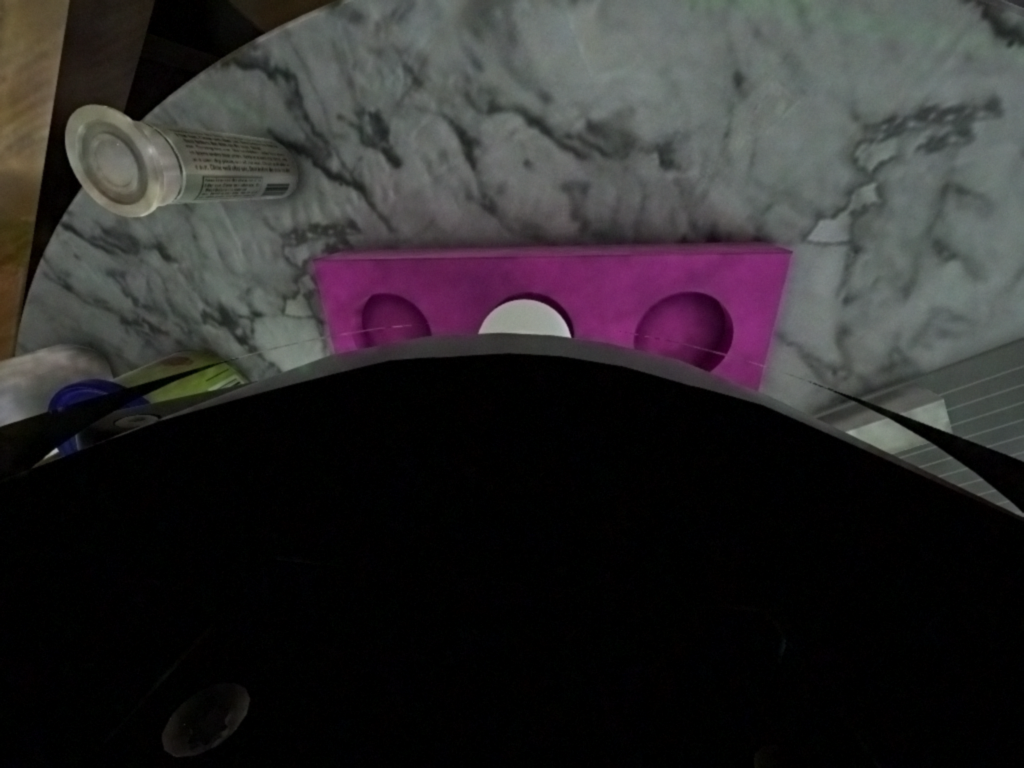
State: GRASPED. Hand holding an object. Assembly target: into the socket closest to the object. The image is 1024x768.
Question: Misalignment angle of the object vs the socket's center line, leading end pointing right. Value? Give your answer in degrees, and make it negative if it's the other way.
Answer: -6

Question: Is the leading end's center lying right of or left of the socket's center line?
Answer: Left

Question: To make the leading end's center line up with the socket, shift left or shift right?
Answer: Right
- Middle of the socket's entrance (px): (528, 336)
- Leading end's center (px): (524, 345)
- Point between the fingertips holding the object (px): (521, 386)
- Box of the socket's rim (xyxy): [485, 292, 573, 377]
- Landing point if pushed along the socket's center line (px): (528, 333)
